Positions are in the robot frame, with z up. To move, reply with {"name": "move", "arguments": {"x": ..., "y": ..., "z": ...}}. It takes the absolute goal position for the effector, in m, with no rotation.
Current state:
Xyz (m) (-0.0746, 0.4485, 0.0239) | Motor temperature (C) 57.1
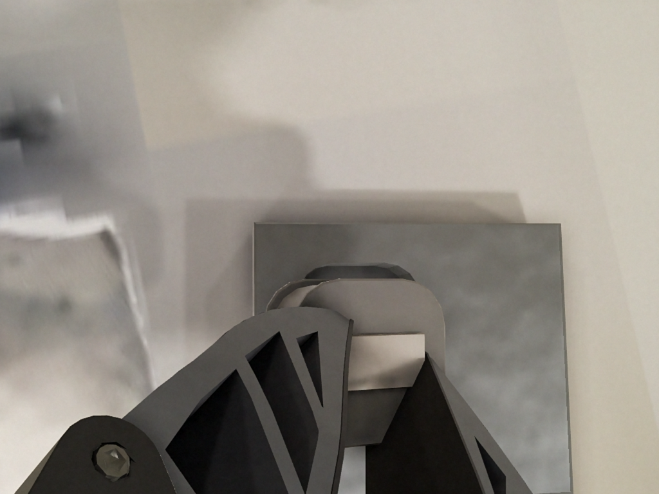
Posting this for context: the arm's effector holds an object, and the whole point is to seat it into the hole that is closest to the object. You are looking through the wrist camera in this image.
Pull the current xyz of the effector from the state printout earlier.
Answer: (-0.0746, 0.4485, 0.0239)
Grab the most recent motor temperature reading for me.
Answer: 57.1 C
